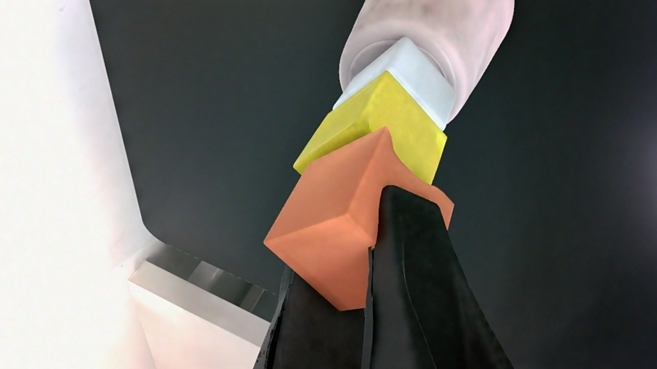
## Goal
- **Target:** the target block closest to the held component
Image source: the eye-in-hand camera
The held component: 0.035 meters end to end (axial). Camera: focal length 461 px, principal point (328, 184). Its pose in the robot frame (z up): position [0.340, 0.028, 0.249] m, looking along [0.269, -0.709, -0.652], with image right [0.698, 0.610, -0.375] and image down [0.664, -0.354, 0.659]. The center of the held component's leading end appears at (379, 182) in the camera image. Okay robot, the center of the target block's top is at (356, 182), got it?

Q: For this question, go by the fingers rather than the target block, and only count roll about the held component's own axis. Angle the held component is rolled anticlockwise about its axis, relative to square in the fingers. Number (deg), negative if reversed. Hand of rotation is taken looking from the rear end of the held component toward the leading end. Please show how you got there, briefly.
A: Across its leading end, its midline runs from (344, 144) to (411, 217)
Square in the fingers, that would run from (341, 146) to (414, 215)
So it's rolled about 5° clockwise
Final answer: -5
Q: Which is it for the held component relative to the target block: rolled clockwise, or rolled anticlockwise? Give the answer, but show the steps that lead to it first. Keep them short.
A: Across its leading end, its midline runs from (344, 144) to (411, 217)
Matched to the target block, that would run from (341, 146) to (414, 215)
So it's rolled about 5° clockwise
Final answer: Clockwise
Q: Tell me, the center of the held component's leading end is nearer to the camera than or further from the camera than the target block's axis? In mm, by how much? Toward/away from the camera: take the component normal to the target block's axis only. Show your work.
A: Leading end at (379, 182), target block at (356, 182)
Gap along the axis ≈ 1.8 mm
Pushed straight on, it lands at (381, 178)
Its miss has a component of 14.4 px nearer to the camera
Scale that way ≈ 2.08 px/mm
Offset = 14.4 / 2.08 = 6.9 mm
Final answer: 6.9 mm nearer
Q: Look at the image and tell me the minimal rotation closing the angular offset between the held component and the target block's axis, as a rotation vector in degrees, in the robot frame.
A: [-1, -2, 0]
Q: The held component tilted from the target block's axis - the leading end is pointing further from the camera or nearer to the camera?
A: Nearer
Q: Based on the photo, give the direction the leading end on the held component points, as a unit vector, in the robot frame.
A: [-0.04, 0.02, -1.00]
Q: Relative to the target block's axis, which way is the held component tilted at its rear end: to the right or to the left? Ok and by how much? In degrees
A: 1 deg right
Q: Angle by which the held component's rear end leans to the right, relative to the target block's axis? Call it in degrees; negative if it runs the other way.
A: 1
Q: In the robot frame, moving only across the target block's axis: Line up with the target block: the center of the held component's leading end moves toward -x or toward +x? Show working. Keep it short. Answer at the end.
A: Move to the right ≈ -6.7 mm, along [0.90, 0.44, 0.00]
Move further from the camera ≈ 6.9 mm, along [0.44, -0.90, 0.00]
x: -6.7 × 0.9 + 6.9 × 0.44 = -3.0 mm
Final answer: -x
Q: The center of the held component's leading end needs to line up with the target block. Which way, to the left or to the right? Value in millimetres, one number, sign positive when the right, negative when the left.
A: -6.7
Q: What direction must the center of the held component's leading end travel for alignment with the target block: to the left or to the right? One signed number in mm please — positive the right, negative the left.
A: -6.7
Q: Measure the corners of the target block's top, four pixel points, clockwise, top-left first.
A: (290, 167), (354, 123), (428, 199), (357, 230)
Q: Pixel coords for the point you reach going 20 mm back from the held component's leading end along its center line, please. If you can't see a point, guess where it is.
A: (359, 228)
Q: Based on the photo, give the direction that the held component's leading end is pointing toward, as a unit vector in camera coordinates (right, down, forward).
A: [0.36, -0.69, 0.63]
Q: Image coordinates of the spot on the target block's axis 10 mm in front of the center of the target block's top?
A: (345, 202)
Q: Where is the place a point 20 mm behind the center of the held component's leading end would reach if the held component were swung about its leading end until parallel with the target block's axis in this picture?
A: (358, 226)
